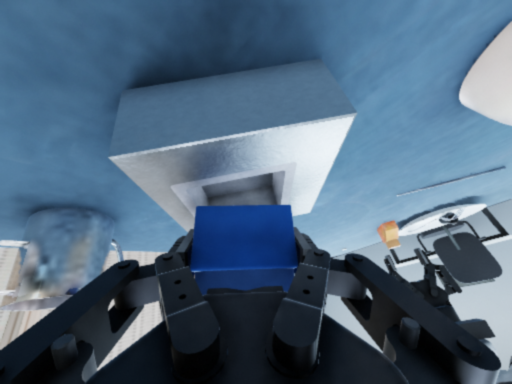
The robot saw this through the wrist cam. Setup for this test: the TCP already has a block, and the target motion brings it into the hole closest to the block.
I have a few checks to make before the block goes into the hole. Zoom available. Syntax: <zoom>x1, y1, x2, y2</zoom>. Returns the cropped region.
<zoom>140, 140, 330, 330</zoom>
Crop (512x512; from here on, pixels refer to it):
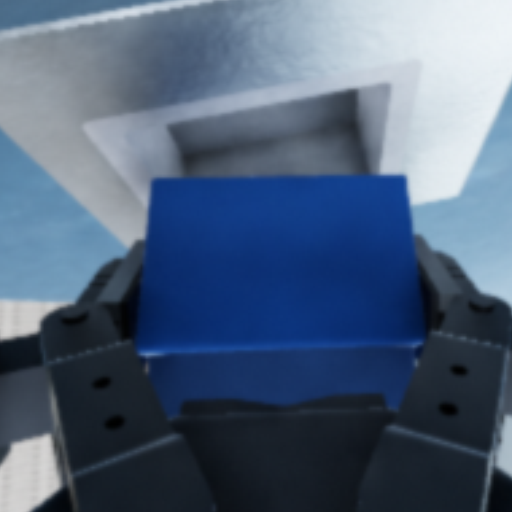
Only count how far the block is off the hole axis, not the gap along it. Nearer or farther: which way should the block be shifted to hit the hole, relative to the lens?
Nearer
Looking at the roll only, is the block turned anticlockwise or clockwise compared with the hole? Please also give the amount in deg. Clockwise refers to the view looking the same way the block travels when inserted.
5 deg clockwise
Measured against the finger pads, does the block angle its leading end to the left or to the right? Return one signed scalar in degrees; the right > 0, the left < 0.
0
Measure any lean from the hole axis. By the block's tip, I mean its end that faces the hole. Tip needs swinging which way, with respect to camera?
Away from the camera.
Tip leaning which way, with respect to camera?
Toward the camera.
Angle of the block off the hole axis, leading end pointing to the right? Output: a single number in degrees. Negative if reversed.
9
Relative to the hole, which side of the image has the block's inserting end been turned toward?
Right
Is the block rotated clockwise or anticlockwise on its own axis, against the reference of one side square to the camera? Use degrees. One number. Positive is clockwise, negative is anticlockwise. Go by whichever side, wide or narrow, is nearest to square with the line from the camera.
0
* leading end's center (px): (280, 215)
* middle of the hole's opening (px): (273, 168)
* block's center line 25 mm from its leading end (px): (281, 302)
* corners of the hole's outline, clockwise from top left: (120, 133), (392, 80), (376, 191), (188, 230)
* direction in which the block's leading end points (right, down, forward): [-0.04, -0.90, 0.43]
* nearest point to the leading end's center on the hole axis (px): (278, 196)
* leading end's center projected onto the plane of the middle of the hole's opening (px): (275, 188)
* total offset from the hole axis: 0.0133 m
